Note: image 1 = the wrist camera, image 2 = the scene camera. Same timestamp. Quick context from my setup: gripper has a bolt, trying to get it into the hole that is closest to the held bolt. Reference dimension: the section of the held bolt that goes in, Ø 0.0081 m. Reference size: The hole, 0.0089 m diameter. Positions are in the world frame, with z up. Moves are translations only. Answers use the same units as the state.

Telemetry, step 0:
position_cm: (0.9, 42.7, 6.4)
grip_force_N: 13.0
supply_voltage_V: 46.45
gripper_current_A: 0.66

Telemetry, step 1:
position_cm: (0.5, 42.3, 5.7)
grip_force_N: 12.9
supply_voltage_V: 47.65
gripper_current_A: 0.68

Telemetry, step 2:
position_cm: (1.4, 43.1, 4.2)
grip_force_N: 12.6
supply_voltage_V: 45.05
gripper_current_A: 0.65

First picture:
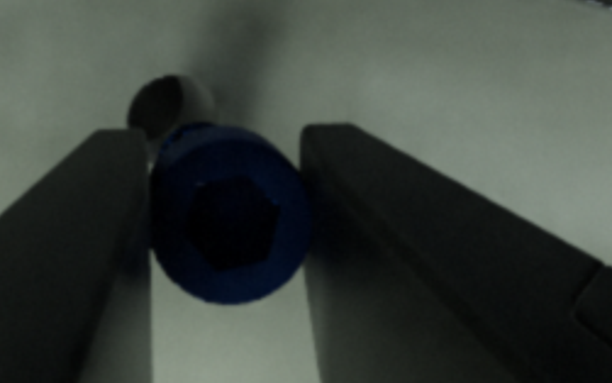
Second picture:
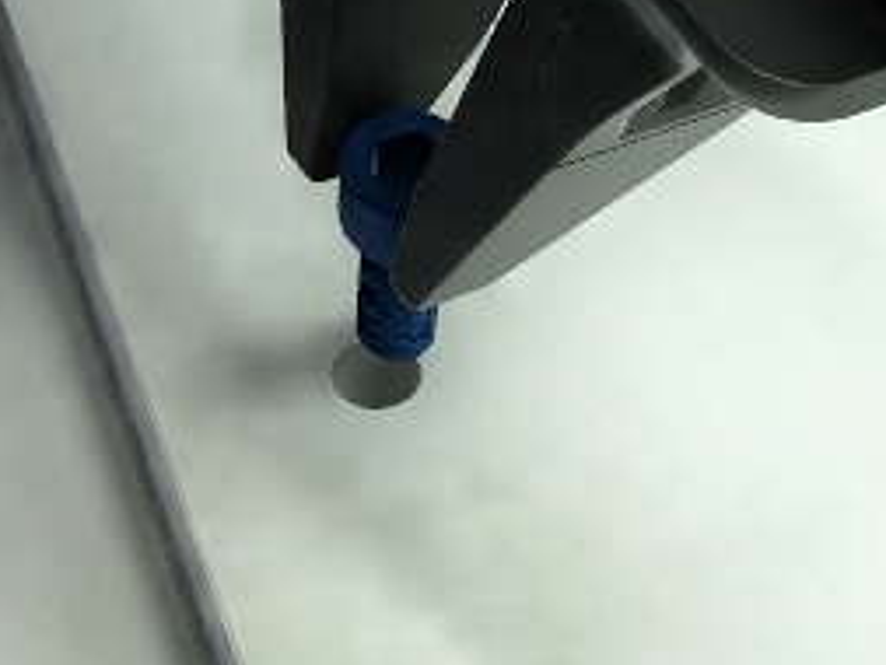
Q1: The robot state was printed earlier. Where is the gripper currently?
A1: (1.4, 43.1, 4.2)
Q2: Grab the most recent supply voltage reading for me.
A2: 45.05 V
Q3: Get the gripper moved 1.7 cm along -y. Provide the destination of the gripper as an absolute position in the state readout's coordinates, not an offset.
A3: (1.4, 41.4, 4.2)
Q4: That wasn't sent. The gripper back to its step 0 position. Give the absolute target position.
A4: (0.9, 42.7, 6.4)
